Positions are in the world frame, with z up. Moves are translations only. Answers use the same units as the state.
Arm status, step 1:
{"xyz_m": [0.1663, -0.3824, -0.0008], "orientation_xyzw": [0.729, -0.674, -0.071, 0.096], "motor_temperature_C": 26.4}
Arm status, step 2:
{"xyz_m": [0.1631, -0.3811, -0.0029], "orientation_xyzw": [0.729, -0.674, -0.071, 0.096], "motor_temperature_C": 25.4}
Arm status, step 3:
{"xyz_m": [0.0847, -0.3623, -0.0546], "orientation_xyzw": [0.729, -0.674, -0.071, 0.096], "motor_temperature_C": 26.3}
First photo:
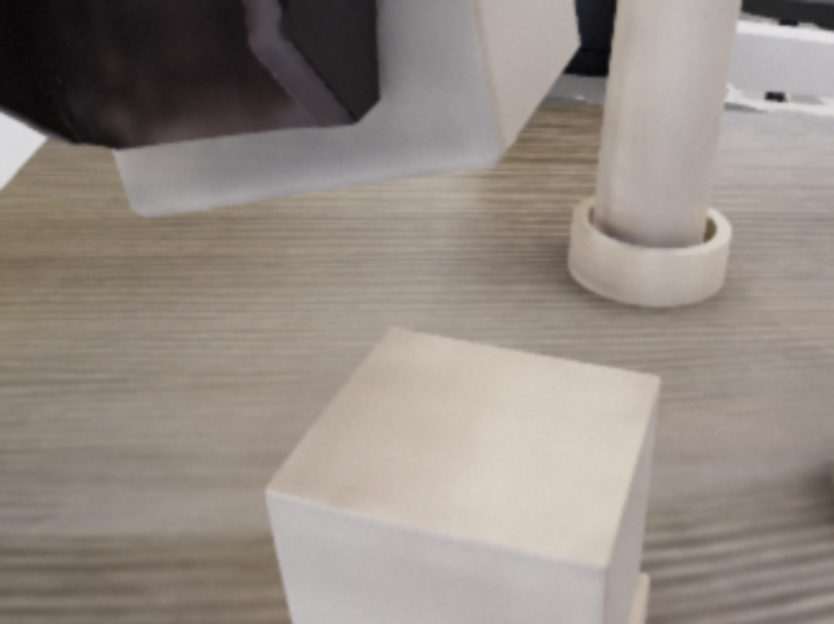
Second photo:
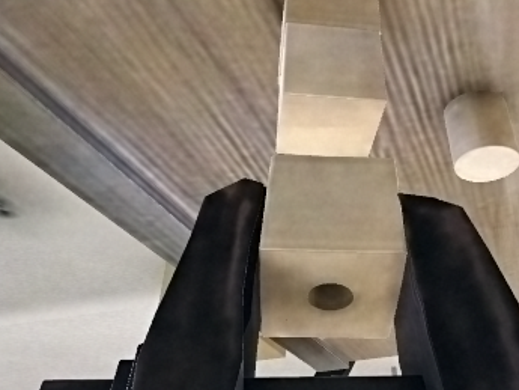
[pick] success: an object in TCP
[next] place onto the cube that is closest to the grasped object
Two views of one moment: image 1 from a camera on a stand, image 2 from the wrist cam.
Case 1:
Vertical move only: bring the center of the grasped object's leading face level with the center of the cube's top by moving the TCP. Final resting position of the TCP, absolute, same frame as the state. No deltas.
[0.0847, -0.3623, -0.0820]
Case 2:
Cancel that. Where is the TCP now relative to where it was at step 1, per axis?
[-0.0816, 0.0201, -0.0538]
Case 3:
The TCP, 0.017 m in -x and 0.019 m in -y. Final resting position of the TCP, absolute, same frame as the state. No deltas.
[0.0677, -0.3813, -0.0546]
